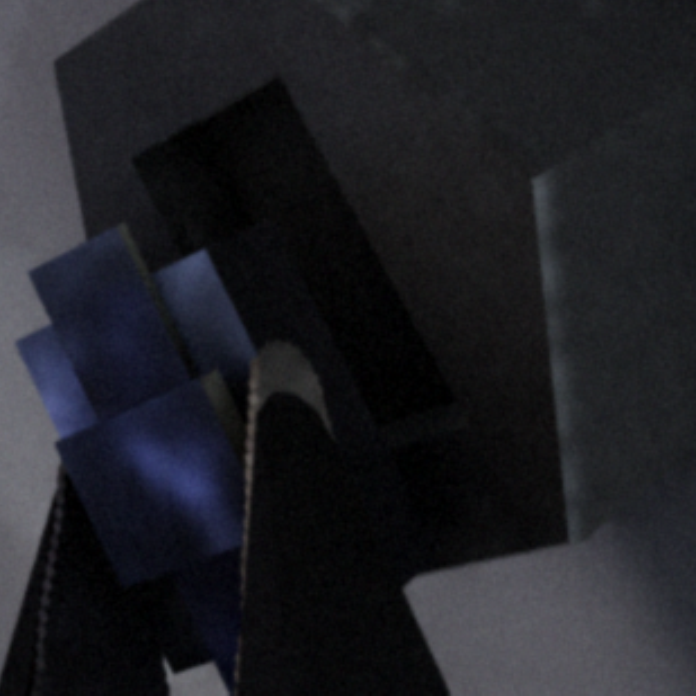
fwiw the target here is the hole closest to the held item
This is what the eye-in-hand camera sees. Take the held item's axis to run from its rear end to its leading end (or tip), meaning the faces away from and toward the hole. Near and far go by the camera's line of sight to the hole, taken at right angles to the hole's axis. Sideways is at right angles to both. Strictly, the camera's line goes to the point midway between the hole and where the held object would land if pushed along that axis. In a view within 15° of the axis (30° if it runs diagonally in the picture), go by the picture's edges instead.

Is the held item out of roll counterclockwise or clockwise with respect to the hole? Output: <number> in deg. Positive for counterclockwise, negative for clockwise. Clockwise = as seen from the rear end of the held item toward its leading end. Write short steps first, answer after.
Across its leading end, its midline runs from (175, 262) to (334, 590)
Matched to the hole, that would run from (174, 263) to (335, 589)
So it's rolled about 0°
So: 0
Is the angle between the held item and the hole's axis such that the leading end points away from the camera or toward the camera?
away
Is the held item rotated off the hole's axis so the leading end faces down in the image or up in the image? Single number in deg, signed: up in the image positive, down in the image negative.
-1
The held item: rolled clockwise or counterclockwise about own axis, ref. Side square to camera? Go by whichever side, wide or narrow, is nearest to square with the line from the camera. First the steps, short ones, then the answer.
Across its leading end, its midline runs from (175, 262) to (334, 590)
Square to the camera, that would run from (157, 273) to (354, 581)
So it's rolled about 9° clockwise
So: clockwise
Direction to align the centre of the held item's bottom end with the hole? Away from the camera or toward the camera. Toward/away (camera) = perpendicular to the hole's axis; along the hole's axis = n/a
toward
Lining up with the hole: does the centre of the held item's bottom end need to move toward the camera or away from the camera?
toward
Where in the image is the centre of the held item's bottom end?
(254, 424)
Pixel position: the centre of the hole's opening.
(289, 284)
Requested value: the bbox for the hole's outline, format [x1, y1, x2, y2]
[130, 72, 470, 475]
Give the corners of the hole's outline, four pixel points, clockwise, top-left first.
(130, 159), (277, 72), (470, 425), (300, 475)
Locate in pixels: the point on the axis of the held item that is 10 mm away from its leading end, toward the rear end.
(180, 473)
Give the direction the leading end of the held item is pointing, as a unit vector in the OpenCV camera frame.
[0.56, -0.18, 0.81]
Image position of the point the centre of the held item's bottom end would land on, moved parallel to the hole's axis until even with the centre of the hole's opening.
(293, 399)
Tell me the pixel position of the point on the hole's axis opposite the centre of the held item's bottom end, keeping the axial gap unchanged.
(249, 308)
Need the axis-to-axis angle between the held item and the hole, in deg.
18 degrees
